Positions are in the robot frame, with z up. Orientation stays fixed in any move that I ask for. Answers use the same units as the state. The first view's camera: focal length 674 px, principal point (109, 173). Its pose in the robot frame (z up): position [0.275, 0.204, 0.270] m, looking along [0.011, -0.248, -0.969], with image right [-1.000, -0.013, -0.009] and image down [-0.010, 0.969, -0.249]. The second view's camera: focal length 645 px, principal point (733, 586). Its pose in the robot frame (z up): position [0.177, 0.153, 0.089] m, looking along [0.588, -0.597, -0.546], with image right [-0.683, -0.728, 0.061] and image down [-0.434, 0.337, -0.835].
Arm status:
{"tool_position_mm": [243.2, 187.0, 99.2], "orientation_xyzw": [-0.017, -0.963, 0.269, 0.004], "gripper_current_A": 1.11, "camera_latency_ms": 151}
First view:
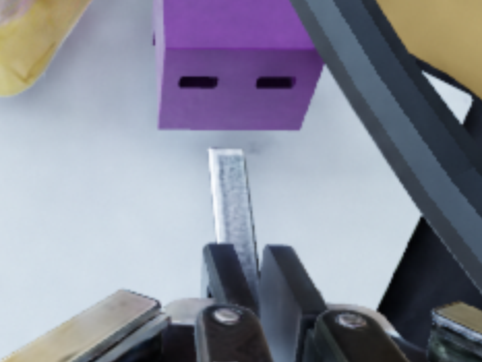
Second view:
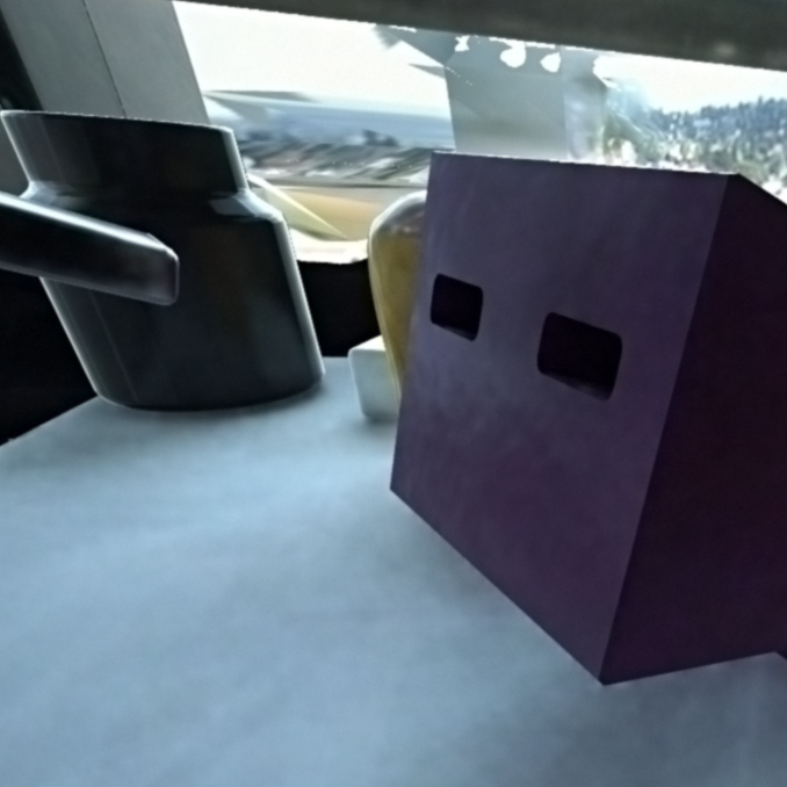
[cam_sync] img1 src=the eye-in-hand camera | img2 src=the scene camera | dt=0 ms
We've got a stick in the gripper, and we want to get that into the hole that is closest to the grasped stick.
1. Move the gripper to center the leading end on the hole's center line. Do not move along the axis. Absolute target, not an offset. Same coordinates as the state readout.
[250.1, 186.1, 101.7]
